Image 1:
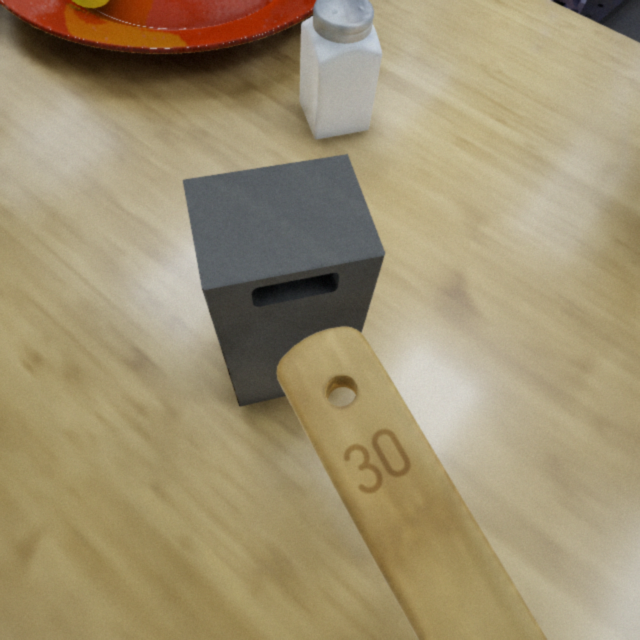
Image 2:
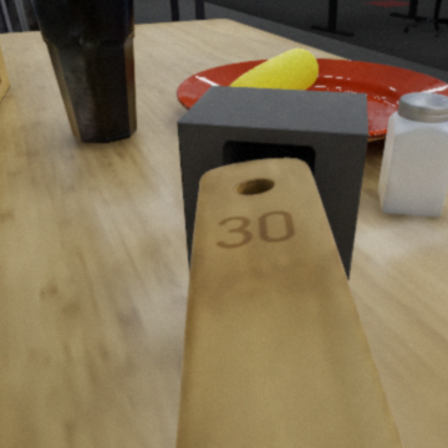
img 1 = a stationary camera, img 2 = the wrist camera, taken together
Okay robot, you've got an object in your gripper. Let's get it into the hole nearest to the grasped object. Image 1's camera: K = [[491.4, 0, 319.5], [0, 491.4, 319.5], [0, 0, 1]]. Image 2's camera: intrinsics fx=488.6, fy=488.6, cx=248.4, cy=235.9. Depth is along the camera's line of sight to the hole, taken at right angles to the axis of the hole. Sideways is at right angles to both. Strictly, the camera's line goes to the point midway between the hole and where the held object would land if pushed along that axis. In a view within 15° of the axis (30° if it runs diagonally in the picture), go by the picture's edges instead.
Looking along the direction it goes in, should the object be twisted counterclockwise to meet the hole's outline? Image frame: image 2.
No.
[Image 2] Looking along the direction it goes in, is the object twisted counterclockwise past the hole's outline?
Yes.
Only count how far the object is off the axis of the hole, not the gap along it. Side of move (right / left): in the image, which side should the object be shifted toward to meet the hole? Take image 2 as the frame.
Right
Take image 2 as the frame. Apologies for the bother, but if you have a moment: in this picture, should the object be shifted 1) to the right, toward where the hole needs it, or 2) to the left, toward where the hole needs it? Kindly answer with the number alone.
1
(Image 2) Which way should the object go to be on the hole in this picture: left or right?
right
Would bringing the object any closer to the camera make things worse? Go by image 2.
Yes
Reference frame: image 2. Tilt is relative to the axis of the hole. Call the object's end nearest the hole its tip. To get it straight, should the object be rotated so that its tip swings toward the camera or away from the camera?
Toward the camera
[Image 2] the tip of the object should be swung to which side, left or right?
right
